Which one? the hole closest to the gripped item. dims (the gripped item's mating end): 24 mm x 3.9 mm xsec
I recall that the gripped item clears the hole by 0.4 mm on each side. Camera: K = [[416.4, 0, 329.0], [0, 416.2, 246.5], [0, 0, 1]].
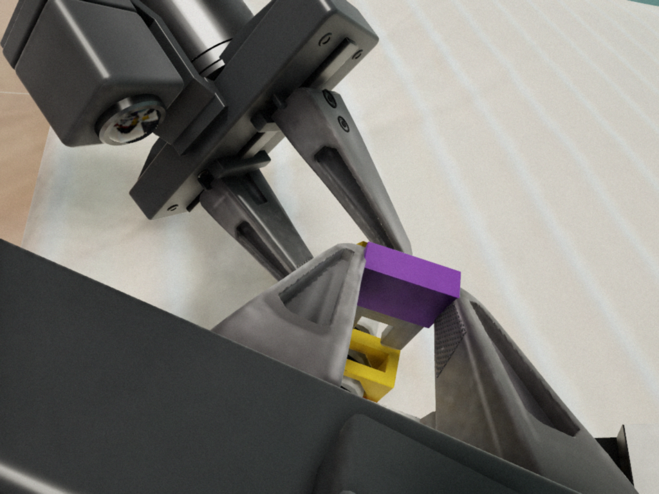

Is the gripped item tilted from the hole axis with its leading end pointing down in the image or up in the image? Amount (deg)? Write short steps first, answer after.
Leading end at (363, 337)
30 mm back along its center line: (395, 293)
If it were straight, that would be at (395, 291)
The difference has a component of 1.8 px down in the image
At about 3.37 px/mm, that's 1.8 / 3.37 = 0.5 mm
Its upper end leans asin(0.5 / 30) = 1° that way, so its leading end points up in the image
So: Up, 1 degree

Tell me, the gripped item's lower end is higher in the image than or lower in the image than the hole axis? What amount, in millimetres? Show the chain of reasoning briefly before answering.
Leading end at (363, 337), hole at (351, 350)
Gap along the axis ≈ 5.0 mm
Pushed straight in, it lands at (359, 343)
Its miss has a component of 7.9 px up in the image
Scale that way ≈ 2.92 px/mm
Offset = 7.9 / 2.92 = 2.7 mm
So: Higher, 2.7 mm

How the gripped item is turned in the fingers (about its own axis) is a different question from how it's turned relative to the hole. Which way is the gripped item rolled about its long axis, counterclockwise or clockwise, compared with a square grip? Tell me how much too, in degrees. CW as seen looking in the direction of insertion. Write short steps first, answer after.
Across its leading end, its midline runs from (329, 326) to (396, 347)
Square in the fingers, that would run from (330, 322) to (395, 351)
So it's rolled about 7° counterclockwise
So: Counterclockwise, 7 degrees
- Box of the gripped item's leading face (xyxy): [328, 322, 397, 351]
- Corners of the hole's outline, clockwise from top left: (318, 328), (389, 354), (385, 372), (312, 346)
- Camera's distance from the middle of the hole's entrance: 13.9 cm
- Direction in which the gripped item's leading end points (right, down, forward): [-0.21, 0.55, 0.80]
